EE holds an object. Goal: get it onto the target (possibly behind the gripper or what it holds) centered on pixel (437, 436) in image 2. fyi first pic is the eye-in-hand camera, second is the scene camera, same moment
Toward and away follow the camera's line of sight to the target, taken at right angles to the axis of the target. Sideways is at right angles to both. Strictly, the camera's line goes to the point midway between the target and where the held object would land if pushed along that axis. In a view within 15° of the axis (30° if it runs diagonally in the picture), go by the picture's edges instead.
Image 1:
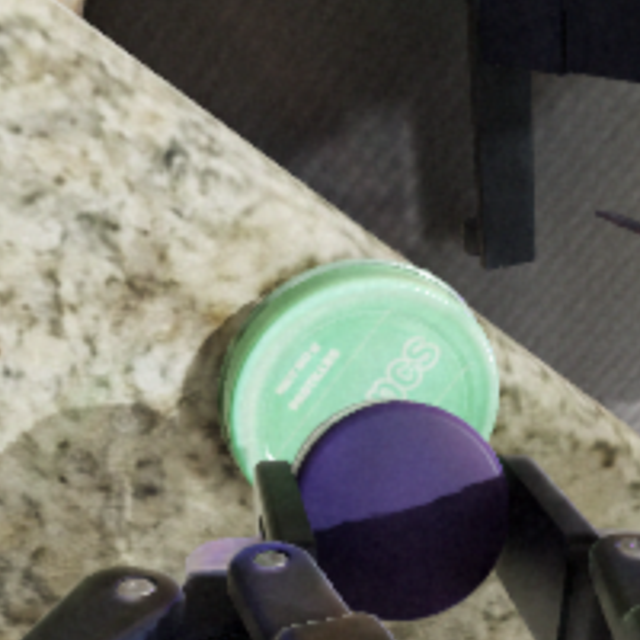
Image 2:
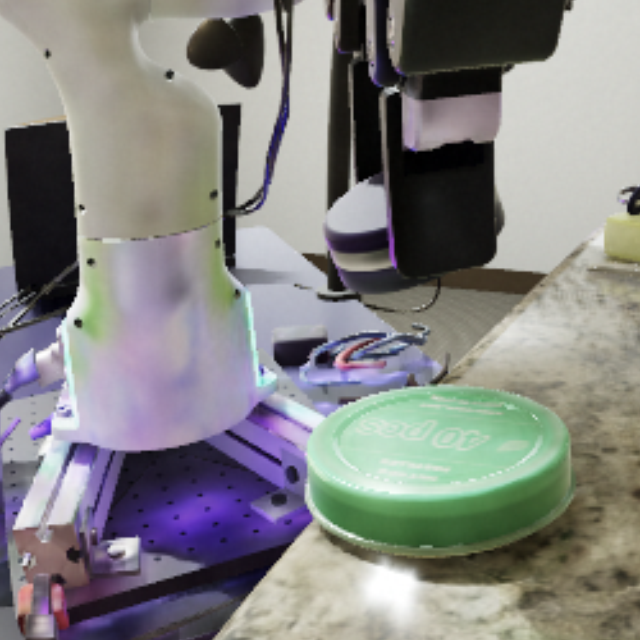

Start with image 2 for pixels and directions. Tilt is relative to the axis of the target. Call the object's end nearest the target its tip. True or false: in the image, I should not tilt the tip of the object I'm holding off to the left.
False
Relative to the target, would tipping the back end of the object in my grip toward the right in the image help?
Yes
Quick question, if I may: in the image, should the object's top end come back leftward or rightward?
It should come back 20° rightward.
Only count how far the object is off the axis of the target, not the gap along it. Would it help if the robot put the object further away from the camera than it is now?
Yes
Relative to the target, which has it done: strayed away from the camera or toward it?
toward
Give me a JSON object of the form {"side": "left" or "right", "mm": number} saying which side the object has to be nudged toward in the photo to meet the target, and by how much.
{"side": "right", "mm": 3}
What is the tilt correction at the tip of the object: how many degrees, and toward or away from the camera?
11° toward the camera
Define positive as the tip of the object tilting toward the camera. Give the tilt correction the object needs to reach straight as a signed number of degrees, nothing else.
11
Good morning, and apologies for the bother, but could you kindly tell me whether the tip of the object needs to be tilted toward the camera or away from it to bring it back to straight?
Toward
